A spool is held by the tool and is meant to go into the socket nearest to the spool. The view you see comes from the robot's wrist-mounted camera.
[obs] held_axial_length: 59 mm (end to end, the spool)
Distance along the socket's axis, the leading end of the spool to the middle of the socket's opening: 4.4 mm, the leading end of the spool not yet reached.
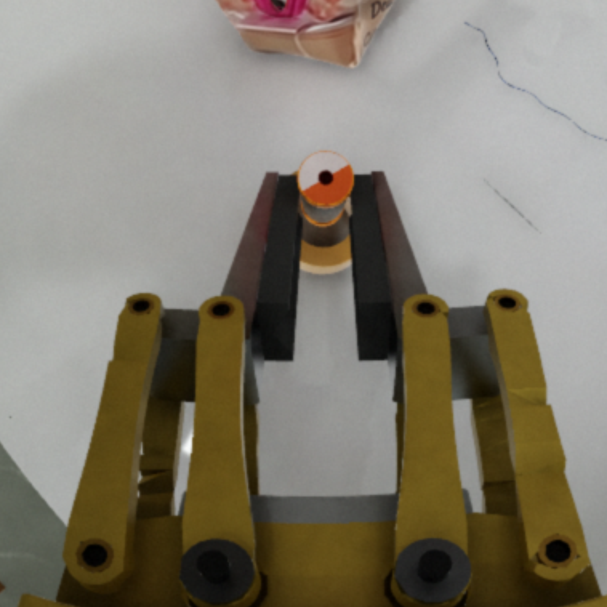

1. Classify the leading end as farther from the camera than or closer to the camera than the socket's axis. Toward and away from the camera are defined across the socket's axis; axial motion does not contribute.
Farther
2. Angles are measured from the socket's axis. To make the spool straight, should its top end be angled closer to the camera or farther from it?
It should be angled farther from the camera.
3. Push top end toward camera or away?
away
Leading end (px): [322, 205]
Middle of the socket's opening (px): [322, 214]
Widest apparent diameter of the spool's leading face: 42 px
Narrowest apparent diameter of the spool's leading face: 41 px
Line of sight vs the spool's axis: 8.5 degrees
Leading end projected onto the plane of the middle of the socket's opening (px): [322, 208]
